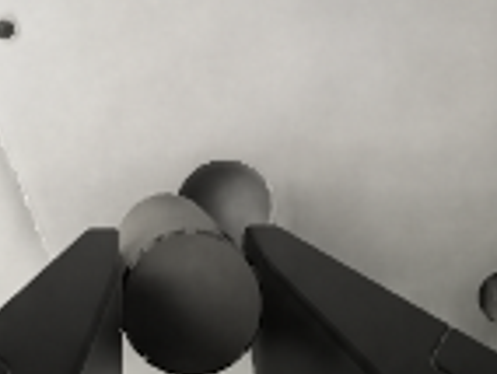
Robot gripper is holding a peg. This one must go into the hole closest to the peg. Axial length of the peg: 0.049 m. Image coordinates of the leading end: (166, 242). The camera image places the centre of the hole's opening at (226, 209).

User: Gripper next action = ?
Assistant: Swing the peg's back end 4° to the left, pivoting on its leading end. Shift the peg 10 mm to the right and 5 mm toward the top of the picture. Then slide it straight in.
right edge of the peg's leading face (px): (214, 241)
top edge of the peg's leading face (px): (165, 193)
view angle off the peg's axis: 8°
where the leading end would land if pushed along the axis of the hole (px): (166, 235)
